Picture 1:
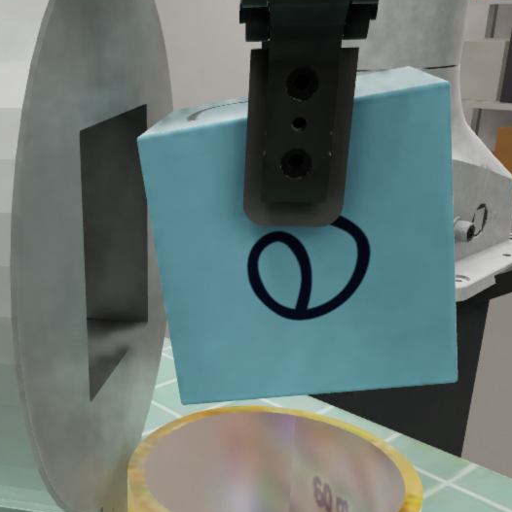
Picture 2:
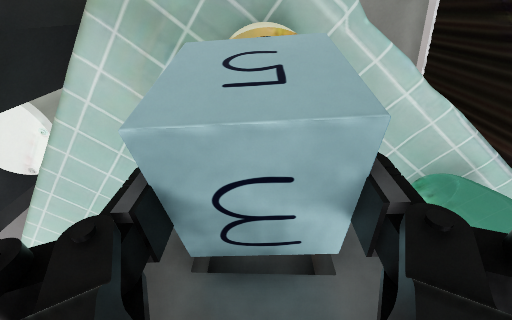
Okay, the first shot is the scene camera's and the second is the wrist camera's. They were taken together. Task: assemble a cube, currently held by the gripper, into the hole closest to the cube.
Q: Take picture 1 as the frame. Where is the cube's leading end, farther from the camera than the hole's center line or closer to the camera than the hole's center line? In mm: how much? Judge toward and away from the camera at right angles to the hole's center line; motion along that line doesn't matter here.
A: farther, 0.6 mm
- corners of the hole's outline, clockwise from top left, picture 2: (215, 176), (308, 178), (336, 275), (190, 272)
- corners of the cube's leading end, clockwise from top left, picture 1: (135, 137), (172, 110), (204, 325), (180, 406)
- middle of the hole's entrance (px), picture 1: (120, 244)
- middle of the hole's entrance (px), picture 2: (262, 214)
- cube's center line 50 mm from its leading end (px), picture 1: (359, 222)
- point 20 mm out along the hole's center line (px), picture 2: (263, 188)
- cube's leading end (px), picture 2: (262, 192)
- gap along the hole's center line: 16.7 mm
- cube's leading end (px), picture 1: (176, 248)
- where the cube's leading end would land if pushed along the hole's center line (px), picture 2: (261, 214)
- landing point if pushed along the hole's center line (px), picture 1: (120, 245)
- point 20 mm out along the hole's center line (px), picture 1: (187, 247)
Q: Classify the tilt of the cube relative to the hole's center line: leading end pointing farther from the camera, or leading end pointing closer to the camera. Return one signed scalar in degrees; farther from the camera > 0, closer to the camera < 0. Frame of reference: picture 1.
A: -2
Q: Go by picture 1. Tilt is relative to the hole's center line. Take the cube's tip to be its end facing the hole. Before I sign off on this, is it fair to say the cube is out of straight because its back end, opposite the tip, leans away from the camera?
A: Yes
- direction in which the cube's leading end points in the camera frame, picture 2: [0.07, 0.73, 0.68]
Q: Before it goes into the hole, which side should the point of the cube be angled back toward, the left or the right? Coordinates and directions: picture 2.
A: It should be angled back toward the left.
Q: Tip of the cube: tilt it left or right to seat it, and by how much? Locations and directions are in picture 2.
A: Left by 4°
